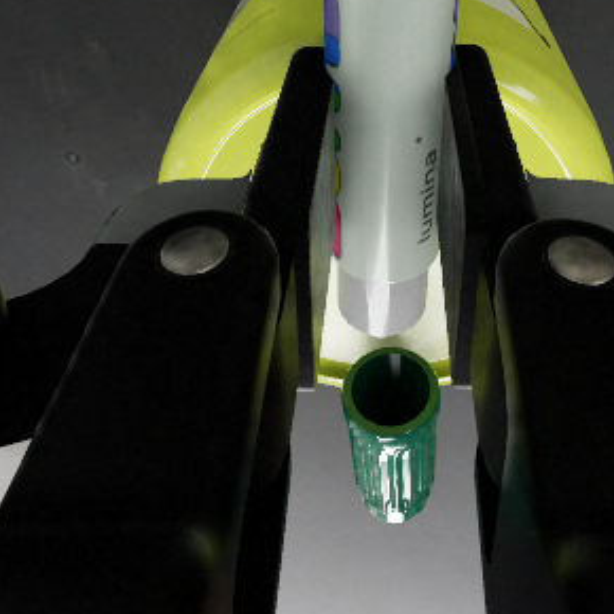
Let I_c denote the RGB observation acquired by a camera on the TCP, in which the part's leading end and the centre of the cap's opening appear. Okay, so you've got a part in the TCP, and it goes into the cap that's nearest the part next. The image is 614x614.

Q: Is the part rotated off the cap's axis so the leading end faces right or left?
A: left
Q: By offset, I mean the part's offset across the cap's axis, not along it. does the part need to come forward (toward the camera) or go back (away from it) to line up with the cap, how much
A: back, 9.7 mm
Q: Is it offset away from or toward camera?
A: Toward
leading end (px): (380,333)
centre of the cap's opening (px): (390,388)
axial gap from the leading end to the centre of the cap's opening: 26.4 mm
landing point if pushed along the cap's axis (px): (386,439)
